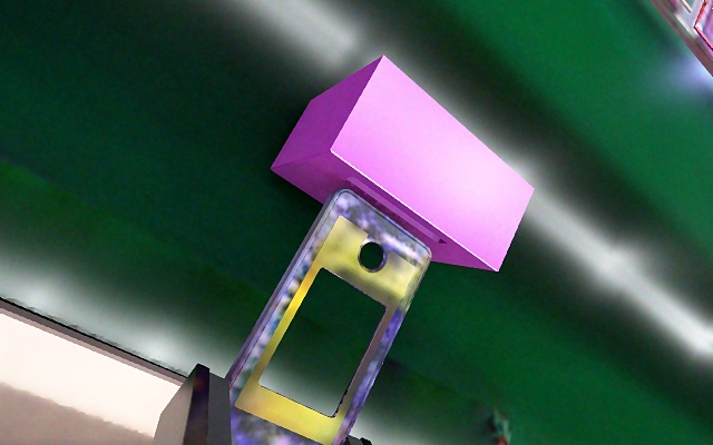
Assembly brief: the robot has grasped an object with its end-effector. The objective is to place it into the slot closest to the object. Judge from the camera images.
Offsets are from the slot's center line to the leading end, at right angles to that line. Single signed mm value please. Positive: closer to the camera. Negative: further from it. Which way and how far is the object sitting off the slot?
3
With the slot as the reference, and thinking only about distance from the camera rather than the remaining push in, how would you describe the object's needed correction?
Further from the camera
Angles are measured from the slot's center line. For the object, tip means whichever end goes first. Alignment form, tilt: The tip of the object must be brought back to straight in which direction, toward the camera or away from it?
The tip must be brought back 4° toward the camera.
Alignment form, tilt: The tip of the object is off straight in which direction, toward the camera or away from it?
The tip is off straight by 4° away from the camera.
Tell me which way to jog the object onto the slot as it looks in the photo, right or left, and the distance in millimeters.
Right, 3 millimeters
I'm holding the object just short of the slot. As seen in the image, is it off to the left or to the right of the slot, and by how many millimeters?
To the left, 3 mm
